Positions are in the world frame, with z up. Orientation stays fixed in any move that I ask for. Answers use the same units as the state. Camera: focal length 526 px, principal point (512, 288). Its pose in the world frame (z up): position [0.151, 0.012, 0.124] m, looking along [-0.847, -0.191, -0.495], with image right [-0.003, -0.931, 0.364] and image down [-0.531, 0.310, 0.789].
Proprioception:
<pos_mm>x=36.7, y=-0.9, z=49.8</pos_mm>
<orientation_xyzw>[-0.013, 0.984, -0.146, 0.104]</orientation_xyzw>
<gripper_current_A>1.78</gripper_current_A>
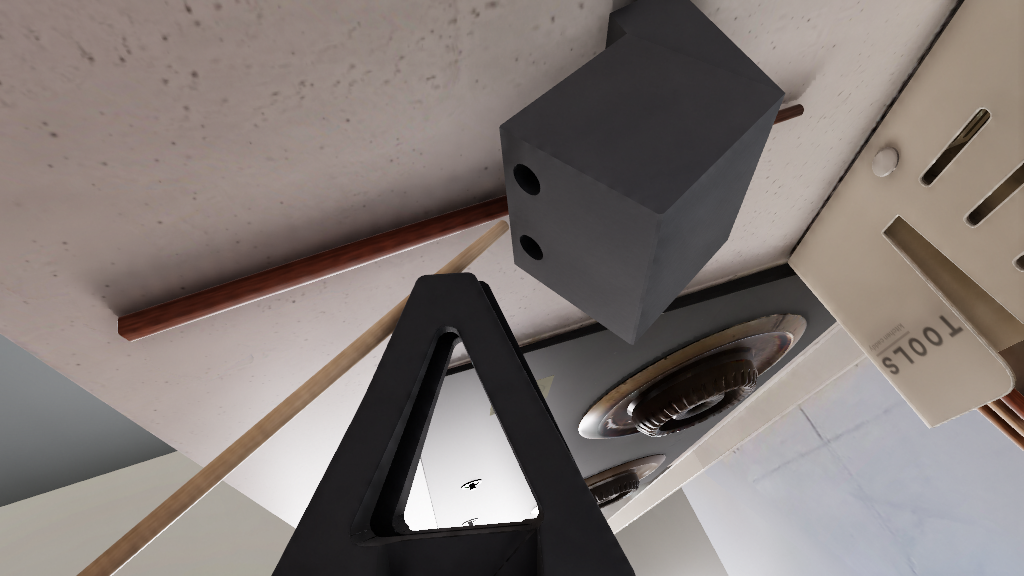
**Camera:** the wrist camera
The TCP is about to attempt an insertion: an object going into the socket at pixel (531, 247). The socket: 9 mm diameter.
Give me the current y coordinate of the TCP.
-0.9 mm
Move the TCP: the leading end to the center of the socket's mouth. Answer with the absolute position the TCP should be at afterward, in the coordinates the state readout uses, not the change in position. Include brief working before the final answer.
Now at x=36.7, y=-0.9, z=49.8
Move by x=-10.5, y=-6.5, z=2.8
x: 36.7 - 10.5 = 26.2
y: -0.9 - 6.5 = -7.4
z: 49.8 + 2.8 = 52.6
=> x=26.2, y=-7.4, z=52.6
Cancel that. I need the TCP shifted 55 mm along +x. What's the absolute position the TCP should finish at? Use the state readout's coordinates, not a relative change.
x=91.7, y=-0.9, z=49.8
